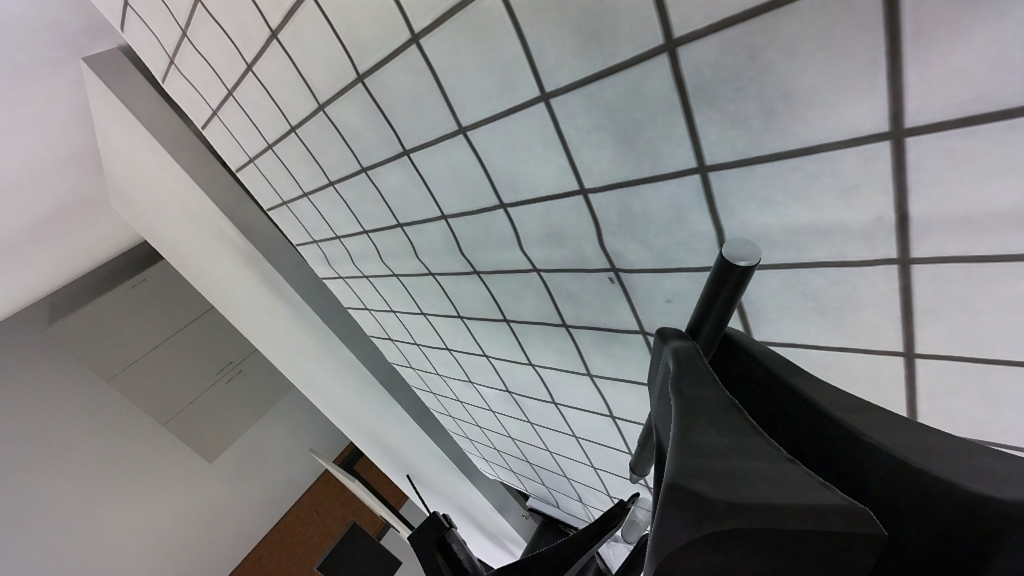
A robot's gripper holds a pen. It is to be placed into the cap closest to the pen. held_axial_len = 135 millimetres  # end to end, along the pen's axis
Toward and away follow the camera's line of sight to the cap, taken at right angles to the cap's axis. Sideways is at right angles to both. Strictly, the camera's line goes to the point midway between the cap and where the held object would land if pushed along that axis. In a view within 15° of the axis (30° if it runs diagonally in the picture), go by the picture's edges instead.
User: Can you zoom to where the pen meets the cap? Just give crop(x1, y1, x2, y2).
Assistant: crop(540, 410, 660, 530)
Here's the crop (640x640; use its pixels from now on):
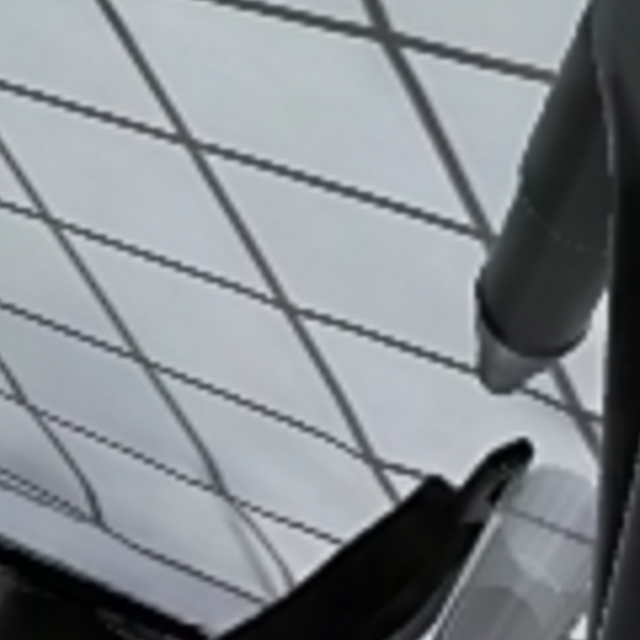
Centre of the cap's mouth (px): [559, 529]
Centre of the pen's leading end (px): [498, 375]
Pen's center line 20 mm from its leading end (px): [543, 279]
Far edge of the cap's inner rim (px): [584, 480]
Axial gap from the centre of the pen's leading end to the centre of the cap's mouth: 6.8 mm
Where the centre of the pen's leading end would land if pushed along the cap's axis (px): [485, 403]

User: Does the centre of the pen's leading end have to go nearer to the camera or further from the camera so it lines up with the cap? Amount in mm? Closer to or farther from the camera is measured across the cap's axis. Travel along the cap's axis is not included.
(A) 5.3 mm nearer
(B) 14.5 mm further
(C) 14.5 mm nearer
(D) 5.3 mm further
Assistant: A

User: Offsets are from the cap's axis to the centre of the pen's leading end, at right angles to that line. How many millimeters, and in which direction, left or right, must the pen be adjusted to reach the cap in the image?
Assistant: 9.2 mm, right

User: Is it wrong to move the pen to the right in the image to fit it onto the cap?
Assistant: No

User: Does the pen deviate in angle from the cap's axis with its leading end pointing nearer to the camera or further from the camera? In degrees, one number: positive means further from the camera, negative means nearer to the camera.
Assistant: -0.9
